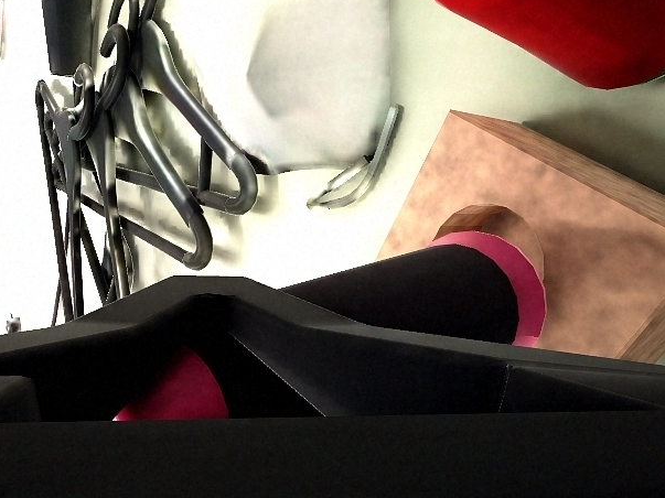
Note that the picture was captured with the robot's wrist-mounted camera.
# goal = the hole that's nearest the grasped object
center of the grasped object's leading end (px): (474, 299)
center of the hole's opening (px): (480, 267)
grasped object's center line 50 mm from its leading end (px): (375, 343)
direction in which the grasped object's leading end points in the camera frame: [0.72, -0.14, 0.68]
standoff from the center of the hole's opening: 20.6 mm
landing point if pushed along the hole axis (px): (512, 294)
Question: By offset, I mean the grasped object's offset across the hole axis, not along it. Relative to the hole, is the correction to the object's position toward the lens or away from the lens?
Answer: Away from the lens
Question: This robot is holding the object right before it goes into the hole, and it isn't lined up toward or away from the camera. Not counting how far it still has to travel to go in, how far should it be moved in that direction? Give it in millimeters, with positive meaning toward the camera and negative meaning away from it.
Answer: -9.2 mm
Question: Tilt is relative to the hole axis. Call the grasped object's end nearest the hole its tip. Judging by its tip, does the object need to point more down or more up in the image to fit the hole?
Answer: down
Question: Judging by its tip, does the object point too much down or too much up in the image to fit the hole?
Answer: up
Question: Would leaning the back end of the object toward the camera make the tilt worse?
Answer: Yes
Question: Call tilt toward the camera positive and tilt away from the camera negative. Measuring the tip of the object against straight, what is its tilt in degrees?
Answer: -7°
